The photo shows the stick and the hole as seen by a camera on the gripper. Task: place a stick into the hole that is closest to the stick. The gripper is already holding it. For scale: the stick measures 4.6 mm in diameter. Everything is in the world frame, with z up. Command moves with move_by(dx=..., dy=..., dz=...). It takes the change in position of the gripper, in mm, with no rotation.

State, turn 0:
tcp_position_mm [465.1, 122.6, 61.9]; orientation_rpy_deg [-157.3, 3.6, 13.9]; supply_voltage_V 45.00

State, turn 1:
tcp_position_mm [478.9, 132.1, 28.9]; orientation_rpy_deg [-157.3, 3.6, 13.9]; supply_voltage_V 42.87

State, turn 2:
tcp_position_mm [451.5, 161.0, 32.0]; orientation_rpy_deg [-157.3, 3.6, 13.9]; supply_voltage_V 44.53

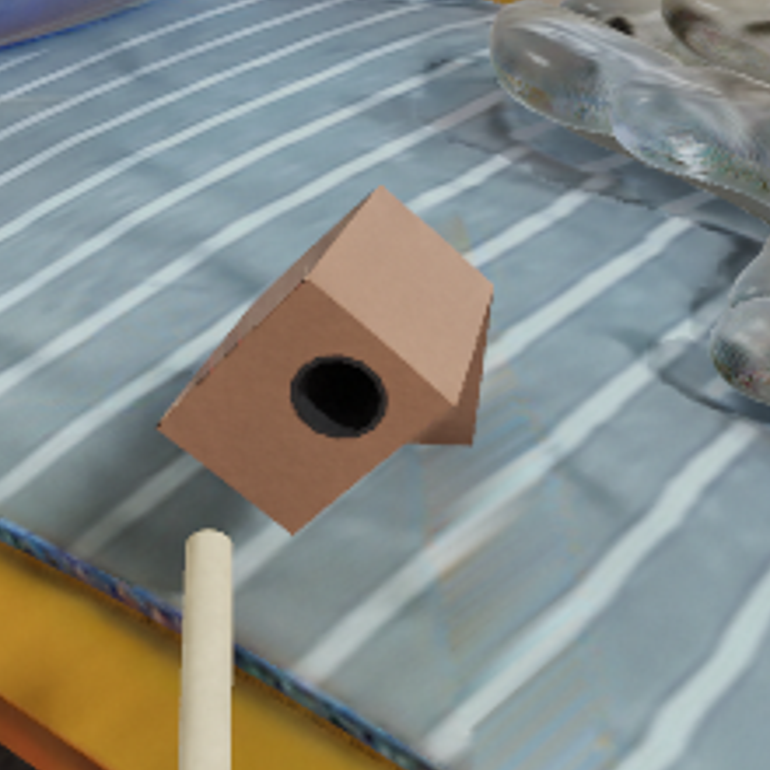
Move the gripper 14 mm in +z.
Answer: move_by(dx=0.0, dy=0.0, dz=14.0)
